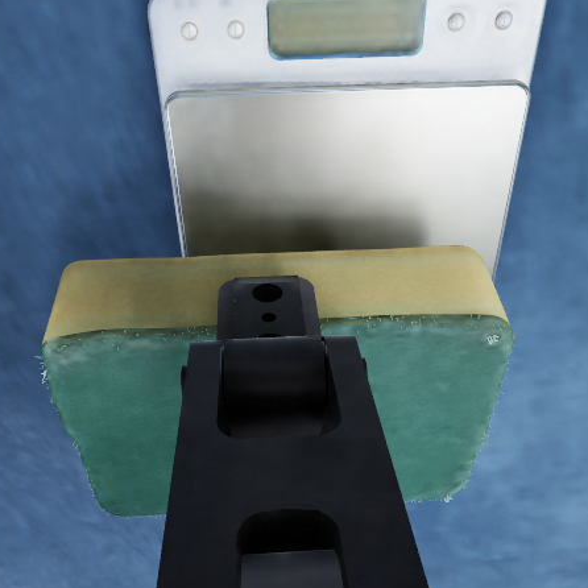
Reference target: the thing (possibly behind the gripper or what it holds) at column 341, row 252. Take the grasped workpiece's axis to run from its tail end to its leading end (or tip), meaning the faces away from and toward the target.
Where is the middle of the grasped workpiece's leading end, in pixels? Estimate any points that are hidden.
(279, 353)
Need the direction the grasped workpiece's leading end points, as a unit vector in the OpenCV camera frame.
[-0.05, -0.64, 0.77]
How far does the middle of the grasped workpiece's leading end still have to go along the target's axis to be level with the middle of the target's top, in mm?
28.9 mm
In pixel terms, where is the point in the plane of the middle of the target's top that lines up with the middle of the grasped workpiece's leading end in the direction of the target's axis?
(280, 301)
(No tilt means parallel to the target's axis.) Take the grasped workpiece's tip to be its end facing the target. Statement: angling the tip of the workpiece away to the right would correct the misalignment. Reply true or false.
true
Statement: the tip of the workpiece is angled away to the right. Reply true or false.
false
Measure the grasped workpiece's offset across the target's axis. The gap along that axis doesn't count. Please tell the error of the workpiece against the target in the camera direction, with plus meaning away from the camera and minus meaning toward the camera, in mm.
+16.5 mm
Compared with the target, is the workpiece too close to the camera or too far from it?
Too far
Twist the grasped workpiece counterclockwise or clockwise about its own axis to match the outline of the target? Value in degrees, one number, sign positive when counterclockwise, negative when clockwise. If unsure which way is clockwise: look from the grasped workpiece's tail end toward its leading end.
1
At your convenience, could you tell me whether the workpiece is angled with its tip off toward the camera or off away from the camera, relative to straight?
Toward
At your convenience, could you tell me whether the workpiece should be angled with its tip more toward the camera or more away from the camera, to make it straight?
Away
